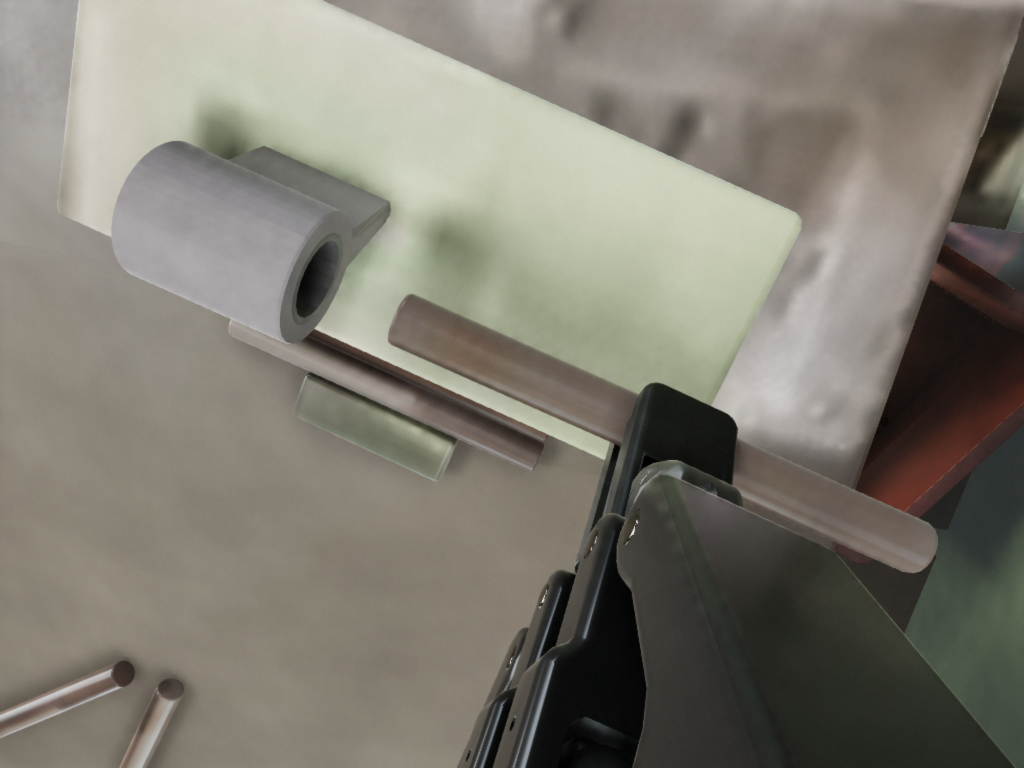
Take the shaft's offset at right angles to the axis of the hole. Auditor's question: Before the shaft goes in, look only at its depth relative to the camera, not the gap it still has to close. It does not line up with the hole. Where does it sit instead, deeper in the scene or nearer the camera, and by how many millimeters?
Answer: Deeper in the scene, 2.2 mm
